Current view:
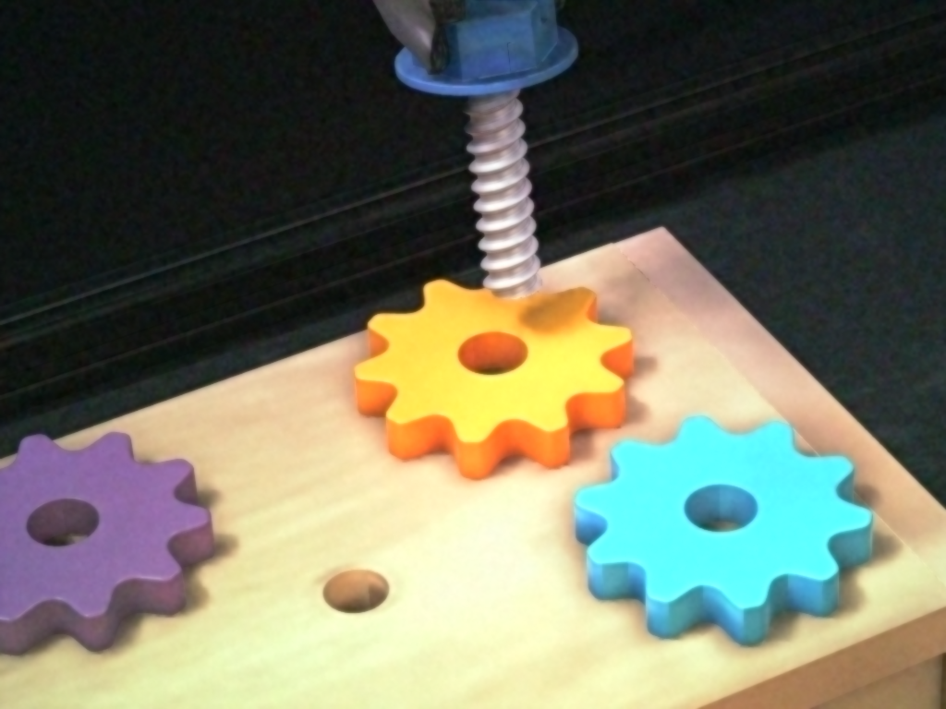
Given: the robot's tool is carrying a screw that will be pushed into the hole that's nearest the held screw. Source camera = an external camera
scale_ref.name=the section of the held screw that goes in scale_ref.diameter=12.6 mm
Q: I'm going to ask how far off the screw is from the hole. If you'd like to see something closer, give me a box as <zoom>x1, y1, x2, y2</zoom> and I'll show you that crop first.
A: <zoom>280, 0, 760, 480</zoom>
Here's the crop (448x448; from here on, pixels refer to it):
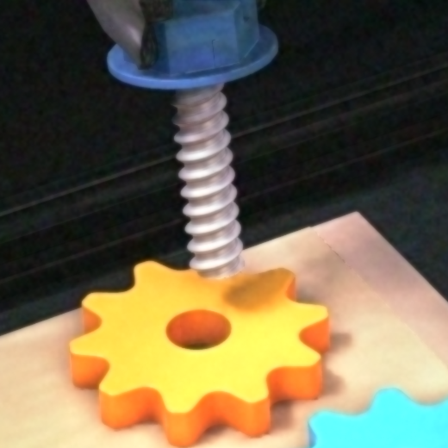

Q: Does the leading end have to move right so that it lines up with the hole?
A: No

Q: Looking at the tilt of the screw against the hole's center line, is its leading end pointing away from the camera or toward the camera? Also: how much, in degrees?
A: Toward, 12°

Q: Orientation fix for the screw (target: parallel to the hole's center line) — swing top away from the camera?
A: No

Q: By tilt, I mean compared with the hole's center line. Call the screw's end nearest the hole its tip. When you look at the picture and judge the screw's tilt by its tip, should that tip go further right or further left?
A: The tip should go further left.

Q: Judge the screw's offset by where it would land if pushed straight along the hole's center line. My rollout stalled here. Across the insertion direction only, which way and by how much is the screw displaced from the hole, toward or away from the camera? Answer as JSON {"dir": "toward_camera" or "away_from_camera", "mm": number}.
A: {"dir": "away_from_camera", "mm": 7.5}

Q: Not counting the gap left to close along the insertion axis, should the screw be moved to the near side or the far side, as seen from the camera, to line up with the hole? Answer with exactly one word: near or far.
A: near
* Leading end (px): [219, 268]
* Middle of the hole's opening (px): [198, 329]
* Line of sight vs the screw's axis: 65°
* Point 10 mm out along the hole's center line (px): [196, 290]
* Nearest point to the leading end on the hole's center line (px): [196, 292]
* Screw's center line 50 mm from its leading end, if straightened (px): [208, 63]
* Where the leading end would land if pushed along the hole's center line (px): [221, 305]
